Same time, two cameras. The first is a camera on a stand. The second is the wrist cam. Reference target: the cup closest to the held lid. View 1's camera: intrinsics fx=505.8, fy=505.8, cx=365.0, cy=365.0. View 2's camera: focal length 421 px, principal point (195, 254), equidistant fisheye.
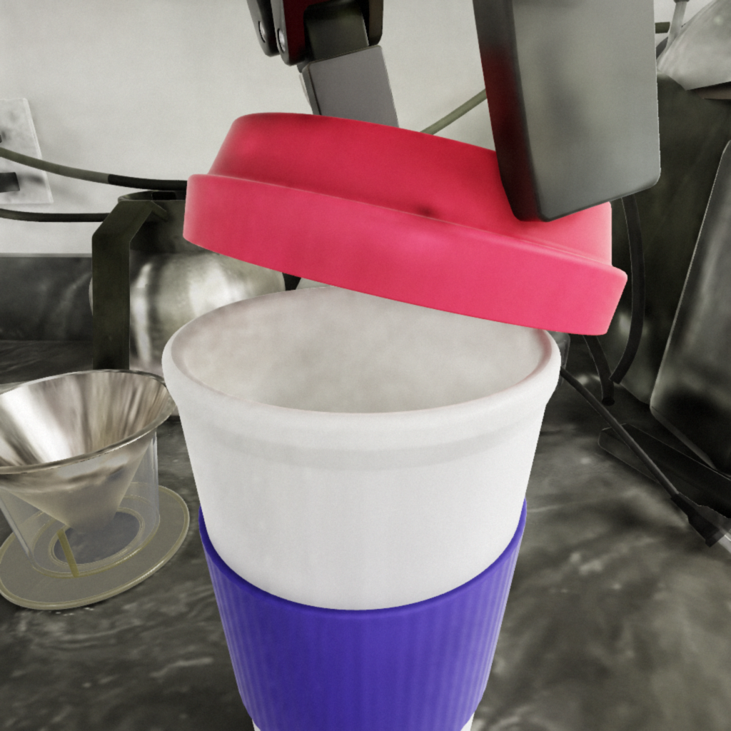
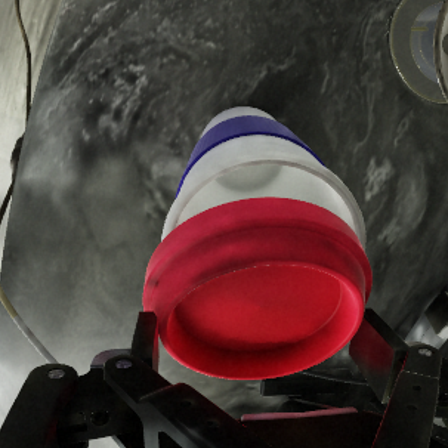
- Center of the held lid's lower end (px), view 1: (394, 278)
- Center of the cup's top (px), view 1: (361, 329)
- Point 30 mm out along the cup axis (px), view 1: (361, 196)
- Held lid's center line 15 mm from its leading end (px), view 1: (410, 210)
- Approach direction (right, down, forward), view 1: [0.00, 0.92, 0.39]
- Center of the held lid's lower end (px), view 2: (256, 285)
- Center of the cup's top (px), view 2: (265, 256)
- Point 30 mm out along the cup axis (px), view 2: (273, 298)
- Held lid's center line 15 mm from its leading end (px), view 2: (261, 314)
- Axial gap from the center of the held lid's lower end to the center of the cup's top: 0.013 m
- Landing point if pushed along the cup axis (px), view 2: (254, 268)
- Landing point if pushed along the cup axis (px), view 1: (393, 332)
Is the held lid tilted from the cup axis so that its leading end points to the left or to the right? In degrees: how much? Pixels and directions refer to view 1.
12.2° left
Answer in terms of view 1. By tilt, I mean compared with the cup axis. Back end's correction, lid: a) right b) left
b
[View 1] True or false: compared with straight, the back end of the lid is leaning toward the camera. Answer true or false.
false
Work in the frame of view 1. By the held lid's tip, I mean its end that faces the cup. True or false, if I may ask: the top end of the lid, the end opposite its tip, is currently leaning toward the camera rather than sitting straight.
False
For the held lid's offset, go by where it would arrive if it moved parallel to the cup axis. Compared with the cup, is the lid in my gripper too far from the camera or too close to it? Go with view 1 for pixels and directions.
It's too close to the camera.
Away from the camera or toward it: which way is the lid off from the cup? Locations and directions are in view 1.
toward
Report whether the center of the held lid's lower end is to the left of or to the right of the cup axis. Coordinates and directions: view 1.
Right
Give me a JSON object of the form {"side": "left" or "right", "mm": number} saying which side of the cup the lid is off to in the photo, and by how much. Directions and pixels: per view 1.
{"side": "right", "mm": 7}
